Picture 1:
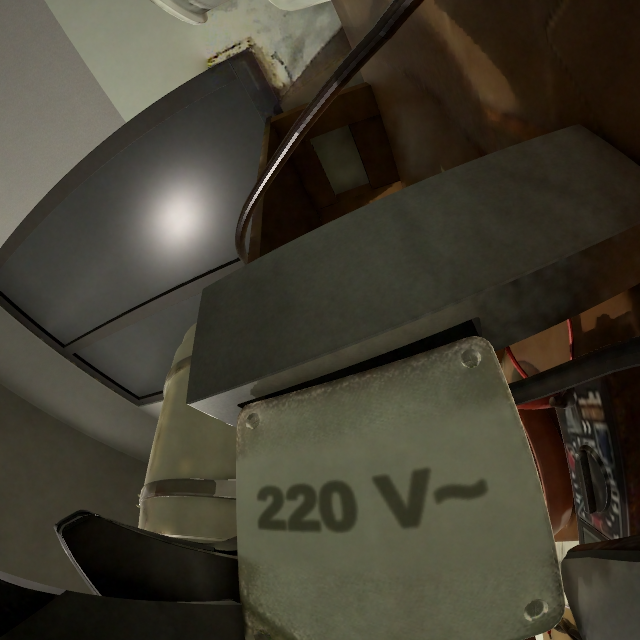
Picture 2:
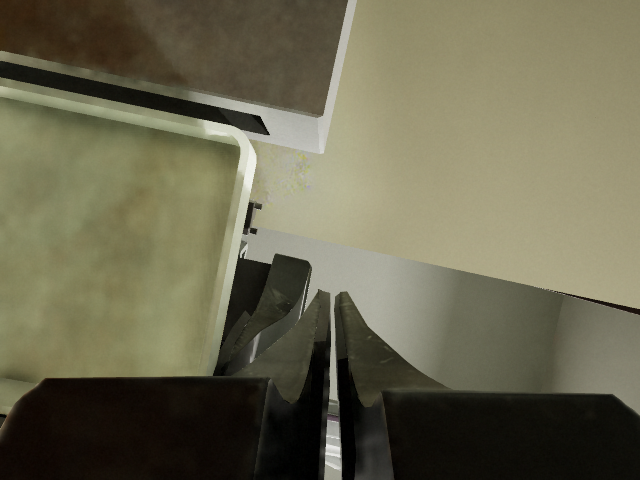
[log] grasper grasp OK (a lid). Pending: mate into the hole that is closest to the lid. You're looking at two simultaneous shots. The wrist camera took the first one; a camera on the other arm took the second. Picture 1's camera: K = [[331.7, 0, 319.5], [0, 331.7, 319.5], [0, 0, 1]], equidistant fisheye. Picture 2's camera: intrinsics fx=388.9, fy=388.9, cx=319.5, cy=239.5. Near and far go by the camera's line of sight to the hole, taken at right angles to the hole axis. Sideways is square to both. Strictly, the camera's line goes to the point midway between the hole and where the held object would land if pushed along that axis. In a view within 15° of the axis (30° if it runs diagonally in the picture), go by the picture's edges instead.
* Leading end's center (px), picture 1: x=358, y=383
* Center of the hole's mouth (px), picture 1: x=356, y=379
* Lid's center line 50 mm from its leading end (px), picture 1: x=384, y=552
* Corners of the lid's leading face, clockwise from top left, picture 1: x=240, y=404, x=479, y=330, x=480, y=356, x=264, y=419
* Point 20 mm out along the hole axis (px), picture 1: x=367, y=439
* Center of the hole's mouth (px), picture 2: x=107, y=93
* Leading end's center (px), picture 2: x=105, y=106
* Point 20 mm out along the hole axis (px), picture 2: x=90, y=170
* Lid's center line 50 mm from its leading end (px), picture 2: x=68, y=294
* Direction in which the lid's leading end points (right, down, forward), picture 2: [0.19, -0.98, -0.01]
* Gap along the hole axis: 3 mm
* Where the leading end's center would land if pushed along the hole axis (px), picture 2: x=107, y=95
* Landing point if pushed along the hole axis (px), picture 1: x=357, y=375
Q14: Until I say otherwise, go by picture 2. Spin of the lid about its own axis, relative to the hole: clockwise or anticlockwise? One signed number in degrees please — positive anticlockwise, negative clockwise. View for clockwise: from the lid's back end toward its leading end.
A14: -3
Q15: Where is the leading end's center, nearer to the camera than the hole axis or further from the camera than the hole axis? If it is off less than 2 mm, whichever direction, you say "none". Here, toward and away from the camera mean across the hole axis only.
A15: Further
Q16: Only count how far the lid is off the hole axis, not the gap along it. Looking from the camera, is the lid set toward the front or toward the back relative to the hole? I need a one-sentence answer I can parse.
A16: It is set toward the back.
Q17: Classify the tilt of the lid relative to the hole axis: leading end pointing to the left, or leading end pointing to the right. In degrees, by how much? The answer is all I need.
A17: Left, 1 degree
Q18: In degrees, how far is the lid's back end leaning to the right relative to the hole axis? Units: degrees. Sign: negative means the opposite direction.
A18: 1
